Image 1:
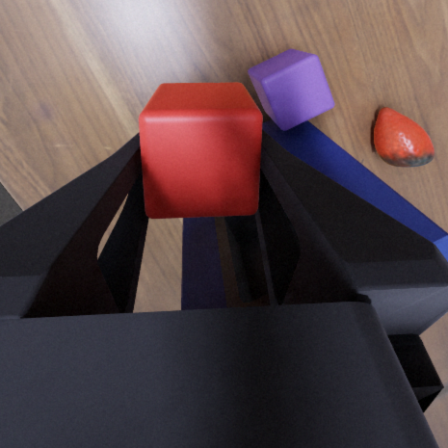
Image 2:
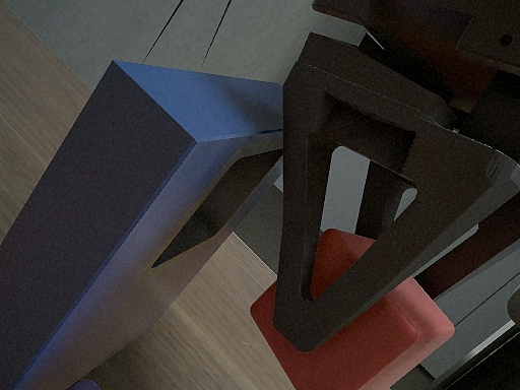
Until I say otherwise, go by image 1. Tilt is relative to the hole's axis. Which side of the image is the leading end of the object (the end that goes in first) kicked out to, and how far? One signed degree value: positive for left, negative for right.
24°

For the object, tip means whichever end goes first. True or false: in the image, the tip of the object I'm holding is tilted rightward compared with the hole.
False

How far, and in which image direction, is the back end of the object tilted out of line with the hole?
24° to the right

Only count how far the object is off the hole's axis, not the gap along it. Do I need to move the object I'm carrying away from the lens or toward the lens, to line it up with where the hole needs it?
I need to move it toward the lens.

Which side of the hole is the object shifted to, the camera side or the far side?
The far side, 6 mm.

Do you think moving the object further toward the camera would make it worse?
No

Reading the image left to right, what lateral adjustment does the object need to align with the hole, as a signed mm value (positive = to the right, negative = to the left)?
+19 mm

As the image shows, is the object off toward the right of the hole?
No

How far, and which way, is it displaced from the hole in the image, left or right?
19 mm left

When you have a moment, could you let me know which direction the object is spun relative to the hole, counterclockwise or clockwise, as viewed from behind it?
Clockwise

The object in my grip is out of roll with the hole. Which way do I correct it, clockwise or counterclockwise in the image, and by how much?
Counterclockwise, by 4°.
